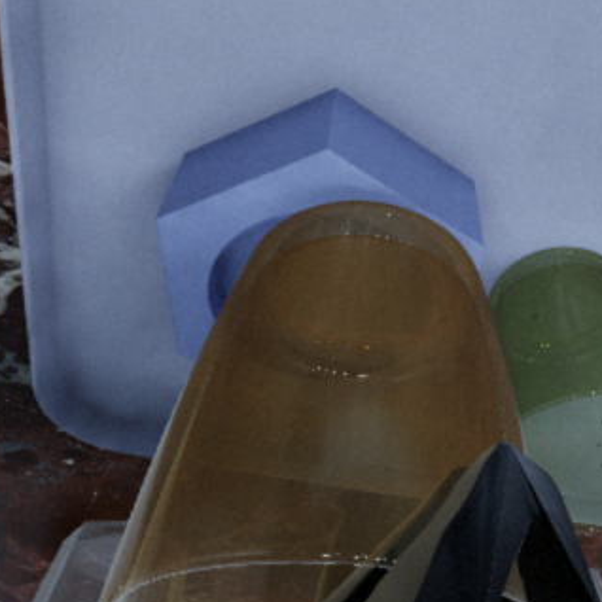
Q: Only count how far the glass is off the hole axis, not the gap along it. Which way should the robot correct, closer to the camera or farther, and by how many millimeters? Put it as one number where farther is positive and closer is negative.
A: +24 mm

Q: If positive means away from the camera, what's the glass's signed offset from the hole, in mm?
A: -24 mm

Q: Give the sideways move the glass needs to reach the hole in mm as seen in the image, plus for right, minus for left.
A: -12 mm

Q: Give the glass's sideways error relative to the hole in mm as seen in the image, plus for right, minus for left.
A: +12 mm

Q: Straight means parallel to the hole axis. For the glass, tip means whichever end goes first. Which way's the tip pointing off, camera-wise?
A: Toward the camera.
